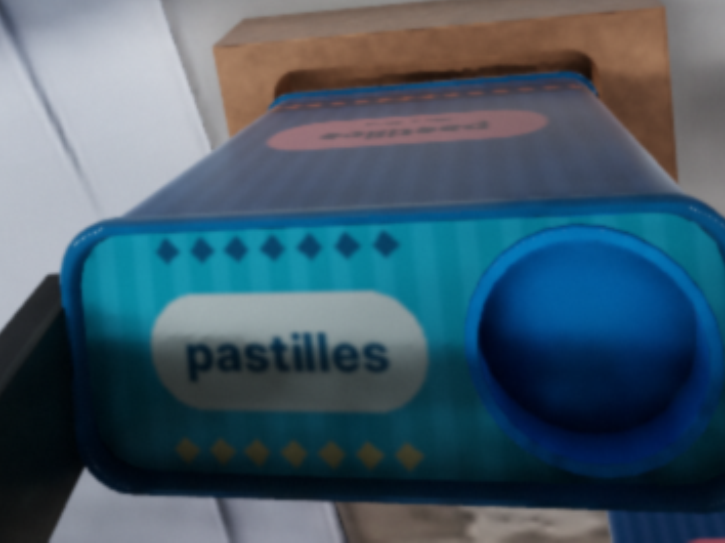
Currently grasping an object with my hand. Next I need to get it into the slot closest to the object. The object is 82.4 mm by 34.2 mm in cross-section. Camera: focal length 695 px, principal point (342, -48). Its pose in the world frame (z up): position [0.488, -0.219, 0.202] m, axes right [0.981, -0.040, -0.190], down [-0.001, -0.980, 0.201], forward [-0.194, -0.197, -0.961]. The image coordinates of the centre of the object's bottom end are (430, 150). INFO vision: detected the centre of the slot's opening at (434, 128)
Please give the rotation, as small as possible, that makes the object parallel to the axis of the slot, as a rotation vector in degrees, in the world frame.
[12, 0, 0]
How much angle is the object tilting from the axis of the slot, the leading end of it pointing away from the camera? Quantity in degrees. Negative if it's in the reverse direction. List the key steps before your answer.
Leading end at (430, 150)
50 mm back along its center line: (412, 224)
If it were straight, that would be at (411, 281)
The difference has a component of 52.9 px nearer to the camera
At about 4.93 px/mm, that's 52.9 / 4.93 = 10.7 mm
Its back end leans asin(10.7 / 50) = 12° that way, so its leading end points further from the camera
Answer: 12
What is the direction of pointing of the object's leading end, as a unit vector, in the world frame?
[-0.01, -0.22, -0.98]
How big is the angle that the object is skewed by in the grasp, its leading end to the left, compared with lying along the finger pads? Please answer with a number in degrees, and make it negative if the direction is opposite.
-7
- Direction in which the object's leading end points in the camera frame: [0.19, 0.02, 0.98]
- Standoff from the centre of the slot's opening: 14.2 mm
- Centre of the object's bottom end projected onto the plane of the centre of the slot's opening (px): (433, 125)
